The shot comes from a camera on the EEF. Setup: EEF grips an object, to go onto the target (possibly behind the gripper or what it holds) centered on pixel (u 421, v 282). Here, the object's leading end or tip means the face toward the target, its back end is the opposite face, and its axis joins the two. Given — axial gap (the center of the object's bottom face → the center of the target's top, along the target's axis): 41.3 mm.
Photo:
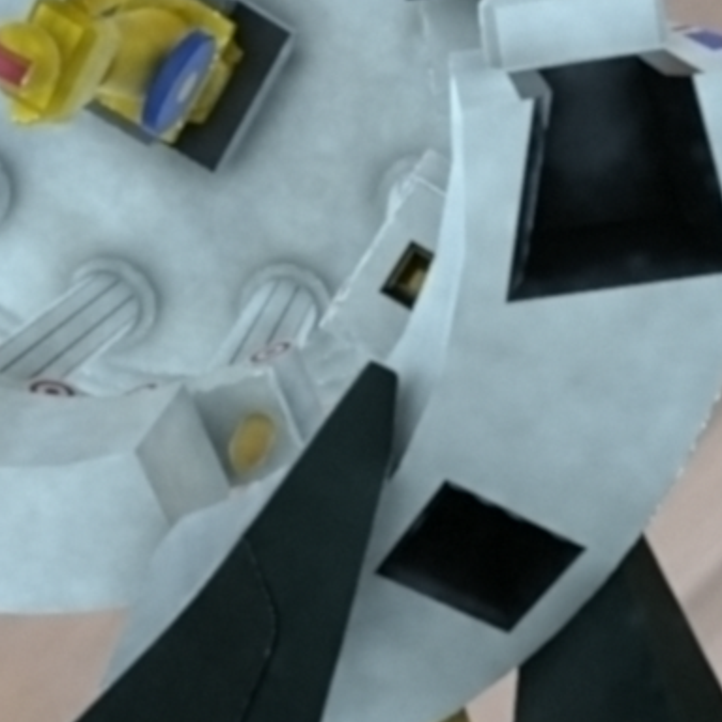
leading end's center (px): [421, 377]
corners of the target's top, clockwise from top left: [414, 176], [519, 240], [427, 380], [326, 322]
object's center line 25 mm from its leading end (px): [423, 500]
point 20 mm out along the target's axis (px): [421, 315]
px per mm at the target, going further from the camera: 5.1
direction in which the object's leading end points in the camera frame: [0.00, -0.42, 0.91]
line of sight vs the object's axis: 32.4 deg
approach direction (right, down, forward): [0.00, -0.26, 0.97]
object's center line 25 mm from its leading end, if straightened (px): [421, 467]
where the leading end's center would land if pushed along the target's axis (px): [422, 292]
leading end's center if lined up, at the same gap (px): [421, 363]
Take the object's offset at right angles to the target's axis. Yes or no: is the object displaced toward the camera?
No
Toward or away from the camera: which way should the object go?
Toward the camera
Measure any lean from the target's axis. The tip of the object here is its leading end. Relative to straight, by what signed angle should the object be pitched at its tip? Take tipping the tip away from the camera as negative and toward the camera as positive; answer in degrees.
-9.7°
